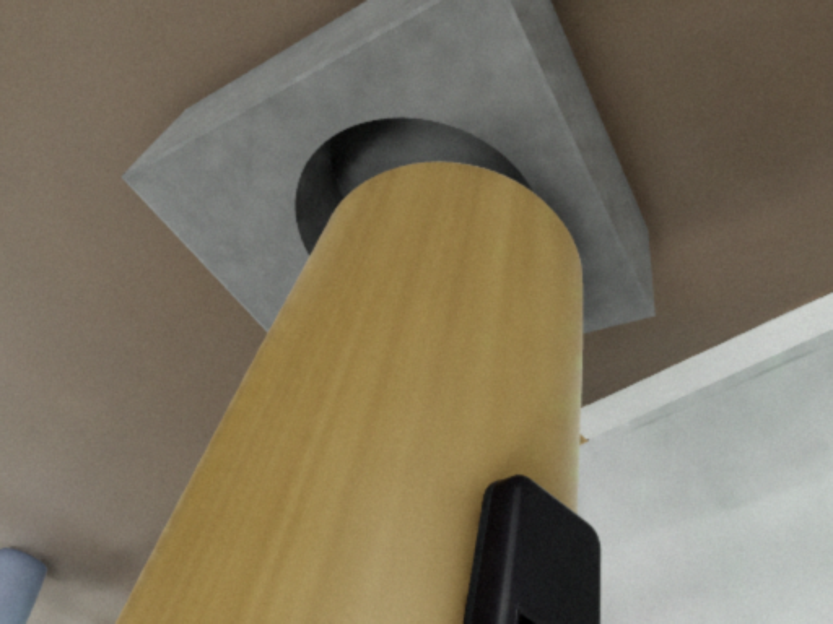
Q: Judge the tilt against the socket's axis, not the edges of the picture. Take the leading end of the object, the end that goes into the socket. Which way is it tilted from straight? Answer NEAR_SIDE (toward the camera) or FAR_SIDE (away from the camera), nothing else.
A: FAR_SIDE
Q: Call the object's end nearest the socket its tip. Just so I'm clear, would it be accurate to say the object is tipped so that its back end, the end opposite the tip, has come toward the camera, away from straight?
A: Yes
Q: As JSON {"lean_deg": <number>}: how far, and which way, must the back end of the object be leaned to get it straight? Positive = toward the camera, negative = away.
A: {"lean_deg": -3}
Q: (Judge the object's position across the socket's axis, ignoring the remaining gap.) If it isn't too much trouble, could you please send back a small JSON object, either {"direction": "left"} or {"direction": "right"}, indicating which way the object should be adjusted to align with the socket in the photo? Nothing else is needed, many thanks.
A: {"direction": "left"}
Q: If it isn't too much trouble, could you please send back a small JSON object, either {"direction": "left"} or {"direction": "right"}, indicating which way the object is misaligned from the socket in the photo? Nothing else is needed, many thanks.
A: {"direction": "right"}
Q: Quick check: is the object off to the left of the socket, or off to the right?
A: It's off to the right.
